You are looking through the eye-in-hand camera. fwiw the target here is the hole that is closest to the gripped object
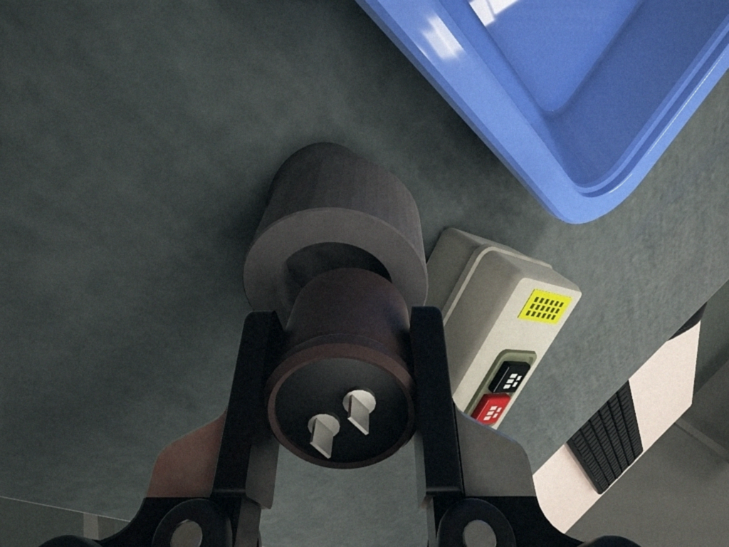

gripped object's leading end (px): (350, 318)
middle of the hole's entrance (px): (334, 290)
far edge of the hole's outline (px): (331, 331)
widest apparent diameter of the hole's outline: 117 px
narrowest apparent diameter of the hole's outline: 89 px
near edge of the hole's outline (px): (339, 242)
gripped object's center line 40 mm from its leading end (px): (340, 419)
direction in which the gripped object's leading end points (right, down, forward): [0.02, -0.41, 0.91]
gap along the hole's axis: 7.5 mm
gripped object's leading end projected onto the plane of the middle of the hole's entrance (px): (352, 300)
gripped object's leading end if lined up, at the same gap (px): (332, 307)

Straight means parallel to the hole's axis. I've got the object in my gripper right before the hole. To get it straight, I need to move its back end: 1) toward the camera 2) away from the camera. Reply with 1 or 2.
2

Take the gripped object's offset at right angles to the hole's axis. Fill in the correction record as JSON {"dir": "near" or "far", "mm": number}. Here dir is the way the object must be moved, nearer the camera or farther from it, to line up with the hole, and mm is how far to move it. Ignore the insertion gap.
{"dir": "near", "mm": 3.2}
